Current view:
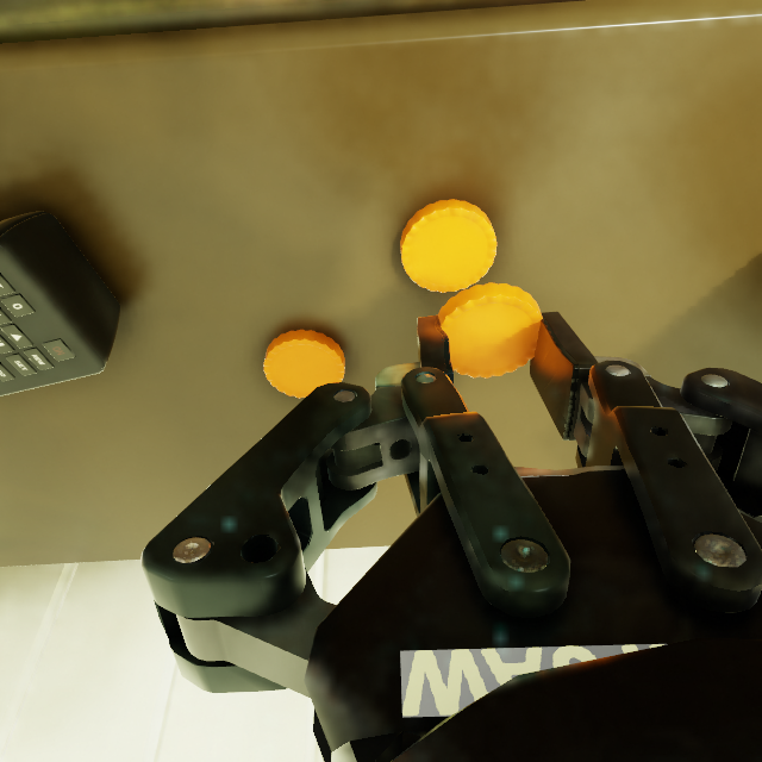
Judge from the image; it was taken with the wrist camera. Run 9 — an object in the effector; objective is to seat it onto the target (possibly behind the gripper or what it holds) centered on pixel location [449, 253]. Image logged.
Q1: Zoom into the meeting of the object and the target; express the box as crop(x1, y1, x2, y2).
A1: crop(400, 180, 690, 470)
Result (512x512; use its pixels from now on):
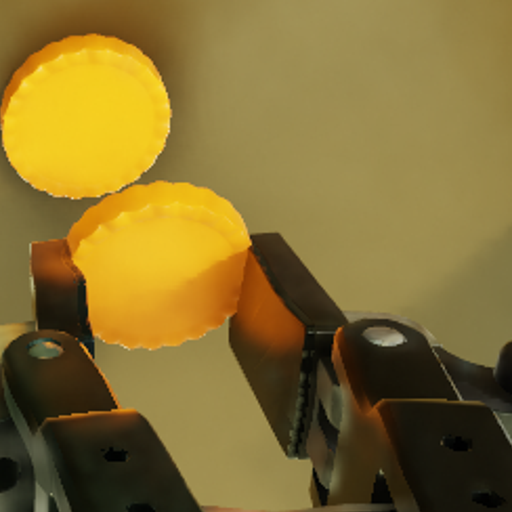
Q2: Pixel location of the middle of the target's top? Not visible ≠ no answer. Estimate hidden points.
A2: (86, 129)
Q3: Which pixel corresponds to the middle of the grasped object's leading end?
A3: (152, 257)
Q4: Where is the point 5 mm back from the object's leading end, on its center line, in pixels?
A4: (157, 276)
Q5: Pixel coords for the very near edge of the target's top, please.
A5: (66, 54)
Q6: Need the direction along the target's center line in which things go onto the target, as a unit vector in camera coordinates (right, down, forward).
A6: [-0.03, -0.69, 0.72]
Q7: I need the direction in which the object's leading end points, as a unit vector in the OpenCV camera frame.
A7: [0.00, -0.71, 0.70]
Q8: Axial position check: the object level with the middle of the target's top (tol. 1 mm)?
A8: no
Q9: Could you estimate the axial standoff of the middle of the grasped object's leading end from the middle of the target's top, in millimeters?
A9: 31.1 mm
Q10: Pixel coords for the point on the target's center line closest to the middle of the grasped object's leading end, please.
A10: (107, 227)
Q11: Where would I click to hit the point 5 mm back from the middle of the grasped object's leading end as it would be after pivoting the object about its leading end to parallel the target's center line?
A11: (157, 275)
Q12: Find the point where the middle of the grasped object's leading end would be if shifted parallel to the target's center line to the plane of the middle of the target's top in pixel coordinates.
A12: (126, 158)
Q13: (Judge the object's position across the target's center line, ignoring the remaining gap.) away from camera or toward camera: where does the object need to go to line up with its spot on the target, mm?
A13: toward camera, 8.7 mm
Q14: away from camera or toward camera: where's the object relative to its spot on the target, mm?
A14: away from camera, 8.7 mm
